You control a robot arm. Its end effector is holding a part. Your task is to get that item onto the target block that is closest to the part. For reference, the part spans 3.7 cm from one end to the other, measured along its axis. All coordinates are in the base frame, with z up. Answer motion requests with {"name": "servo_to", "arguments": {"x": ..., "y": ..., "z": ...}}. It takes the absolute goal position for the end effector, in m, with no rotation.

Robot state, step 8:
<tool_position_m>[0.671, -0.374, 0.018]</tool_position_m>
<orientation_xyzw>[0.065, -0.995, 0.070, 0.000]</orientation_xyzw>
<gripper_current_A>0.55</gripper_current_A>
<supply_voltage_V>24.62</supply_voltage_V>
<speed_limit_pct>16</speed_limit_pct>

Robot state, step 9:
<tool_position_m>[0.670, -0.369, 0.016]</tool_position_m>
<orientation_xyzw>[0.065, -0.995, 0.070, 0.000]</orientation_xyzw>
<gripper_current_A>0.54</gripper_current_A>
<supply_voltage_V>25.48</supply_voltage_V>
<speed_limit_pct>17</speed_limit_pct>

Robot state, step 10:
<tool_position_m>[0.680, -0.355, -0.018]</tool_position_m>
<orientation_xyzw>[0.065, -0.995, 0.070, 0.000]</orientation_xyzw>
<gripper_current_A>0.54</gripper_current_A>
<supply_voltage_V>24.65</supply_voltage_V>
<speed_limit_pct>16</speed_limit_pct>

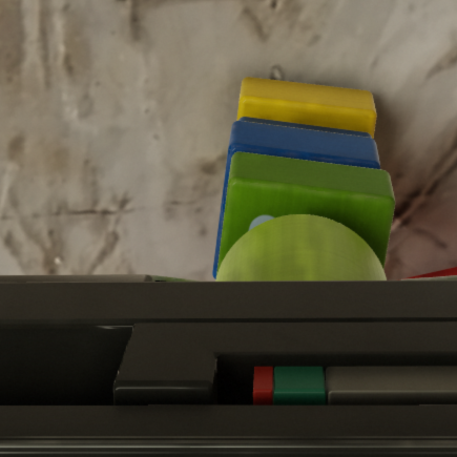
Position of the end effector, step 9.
[0.670, -0.369, 0.016]
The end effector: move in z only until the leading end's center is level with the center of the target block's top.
{"name": "servo_to", "arguments": {"x": 0.680, "y": -0.355, "z": -0.029}}
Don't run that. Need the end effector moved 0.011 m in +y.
{"name": "servo_to", "arguments": {"x": 0.680, "y": -0.344, "z": -0.018}}
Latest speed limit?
16%
